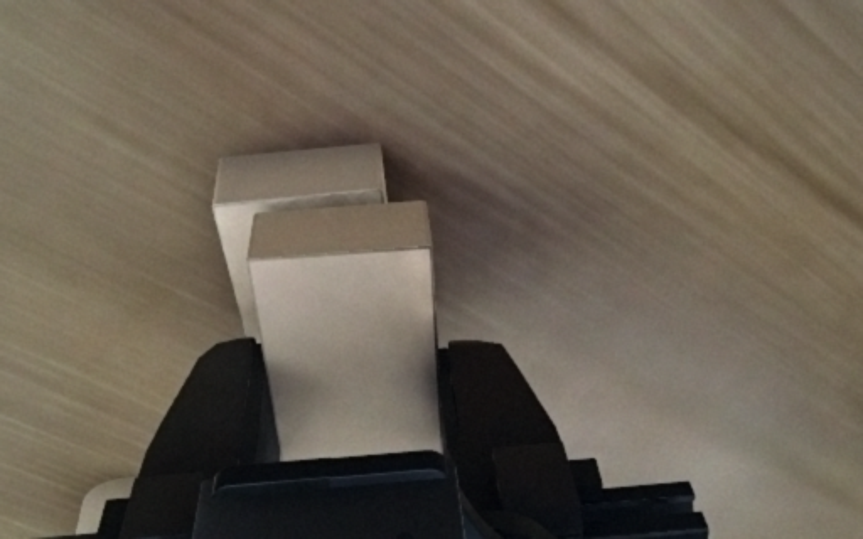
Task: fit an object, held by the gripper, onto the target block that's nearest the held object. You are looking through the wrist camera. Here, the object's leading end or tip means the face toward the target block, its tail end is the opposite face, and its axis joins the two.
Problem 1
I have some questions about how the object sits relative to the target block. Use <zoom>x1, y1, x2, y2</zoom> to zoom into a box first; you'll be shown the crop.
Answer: <zoom>160, 39, 660, 539</zoom>
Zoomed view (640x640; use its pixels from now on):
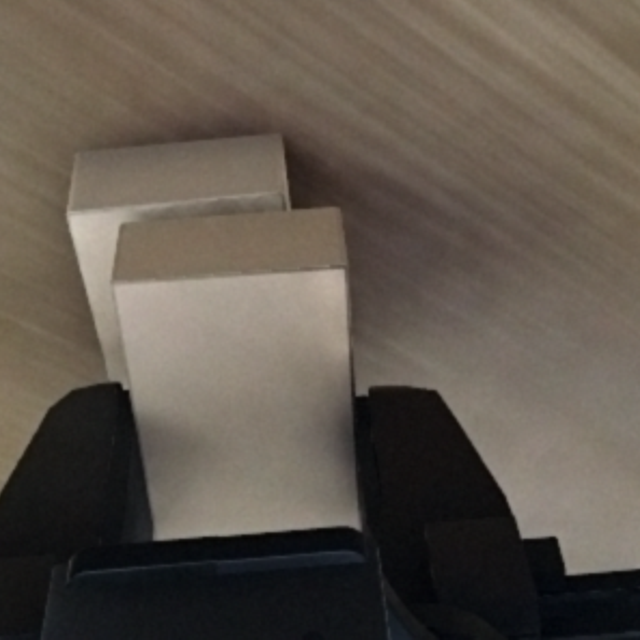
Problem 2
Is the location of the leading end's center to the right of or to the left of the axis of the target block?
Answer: Right
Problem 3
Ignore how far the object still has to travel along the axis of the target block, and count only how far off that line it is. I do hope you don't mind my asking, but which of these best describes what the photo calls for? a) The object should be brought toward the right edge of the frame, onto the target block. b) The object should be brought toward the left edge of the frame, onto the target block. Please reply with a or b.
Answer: b
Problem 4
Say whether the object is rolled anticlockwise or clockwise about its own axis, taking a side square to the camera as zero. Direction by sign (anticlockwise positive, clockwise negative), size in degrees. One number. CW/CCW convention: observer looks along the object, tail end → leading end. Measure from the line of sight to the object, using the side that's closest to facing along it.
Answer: 5
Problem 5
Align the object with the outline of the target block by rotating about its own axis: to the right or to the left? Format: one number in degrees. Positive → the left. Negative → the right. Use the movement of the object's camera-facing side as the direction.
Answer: 1
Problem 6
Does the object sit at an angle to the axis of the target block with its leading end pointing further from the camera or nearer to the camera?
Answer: Further
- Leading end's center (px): (249, 391)
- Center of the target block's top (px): (205, 360)
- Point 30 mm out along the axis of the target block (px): (202, 519)
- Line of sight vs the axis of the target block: 44 deg
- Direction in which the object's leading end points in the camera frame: [-0.07, -0.55, 0.83]
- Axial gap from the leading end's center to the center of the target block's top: 6.5 mm
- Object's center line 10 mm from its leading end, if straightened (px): (250, 441)
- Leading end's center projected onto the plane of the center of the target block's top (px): (249, 360)
